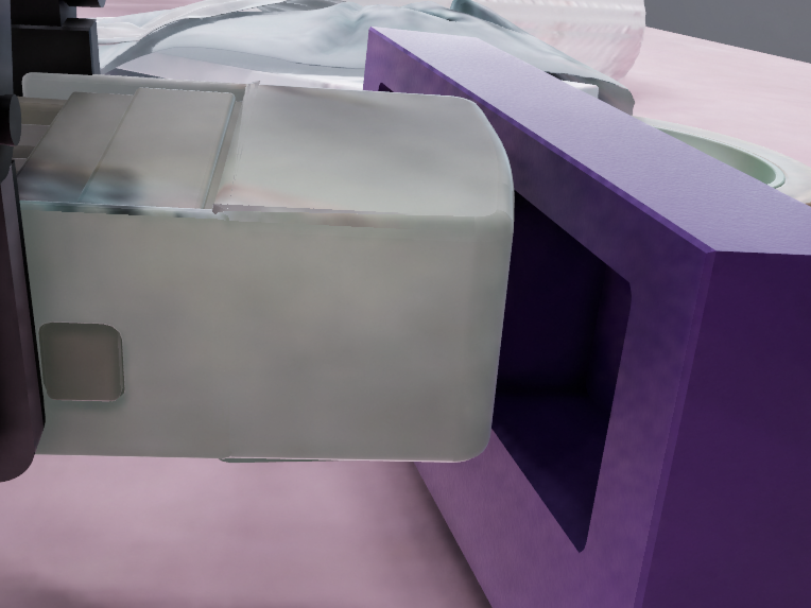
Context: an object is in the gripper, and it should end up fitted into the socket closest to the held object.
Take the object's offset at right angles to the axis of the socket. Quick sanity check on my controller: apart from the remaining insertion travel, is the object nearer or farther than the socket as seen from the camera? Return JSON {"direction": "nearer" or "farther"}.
{"direction": "farther"}

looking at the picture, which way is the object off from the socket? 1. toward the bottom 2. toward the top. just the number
2

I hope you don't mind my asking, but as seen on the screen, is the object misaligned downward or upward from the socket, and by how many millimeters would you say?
Upward, 11.1 mm

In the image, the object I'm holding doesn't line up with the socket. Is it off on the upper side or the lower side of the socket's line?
upper

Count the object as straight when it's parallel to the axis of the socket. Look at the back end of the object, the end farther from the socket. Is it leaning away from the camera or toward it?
Away

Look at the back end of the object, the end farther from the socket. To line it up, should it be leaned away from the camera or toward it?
Toward it

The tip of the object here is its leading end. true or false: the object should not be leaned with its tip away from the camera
false
